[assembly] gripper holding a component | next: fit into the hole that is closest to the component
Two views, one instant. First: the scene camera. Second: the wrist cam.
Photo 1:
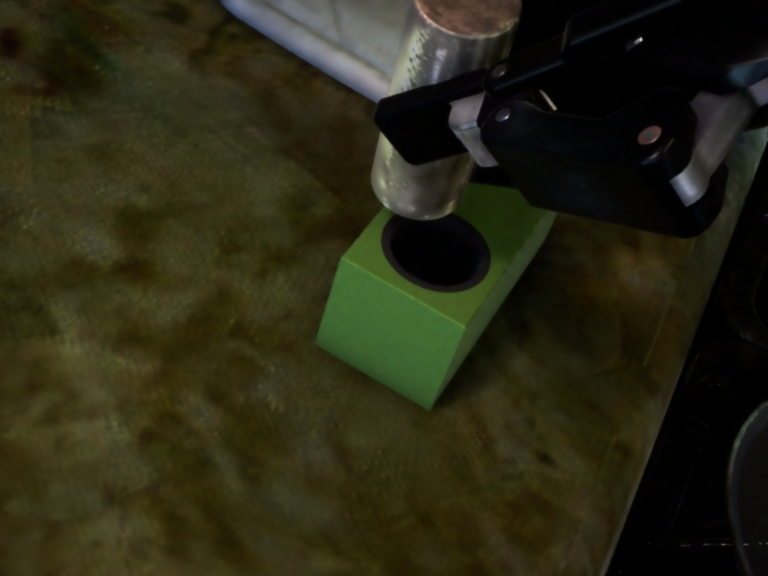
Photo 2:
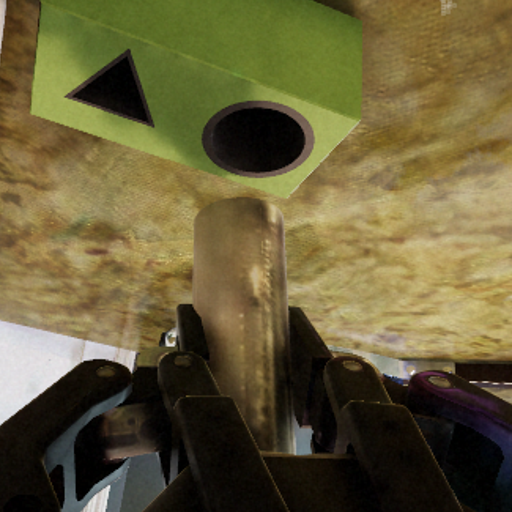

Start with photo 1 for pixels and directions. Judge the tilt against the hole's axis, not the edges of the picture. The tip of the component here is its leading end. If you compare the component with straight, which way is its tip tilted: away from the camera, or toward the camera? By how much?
Away from the camera, 8 degrees

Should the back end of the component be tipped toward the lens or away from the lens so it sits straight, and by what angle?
Away from the lens, 8°

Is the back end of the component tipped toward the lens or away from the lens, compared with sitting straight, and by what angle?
Toward the lens, 8°

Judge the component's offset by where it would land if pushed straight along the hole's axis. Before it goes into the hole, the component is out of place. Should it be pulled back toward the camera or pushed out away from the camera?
Pulled back

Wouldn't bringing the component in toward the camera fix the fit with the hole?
Yes

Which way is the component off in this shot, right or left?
It's off to the left.

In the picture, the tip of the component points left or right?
right
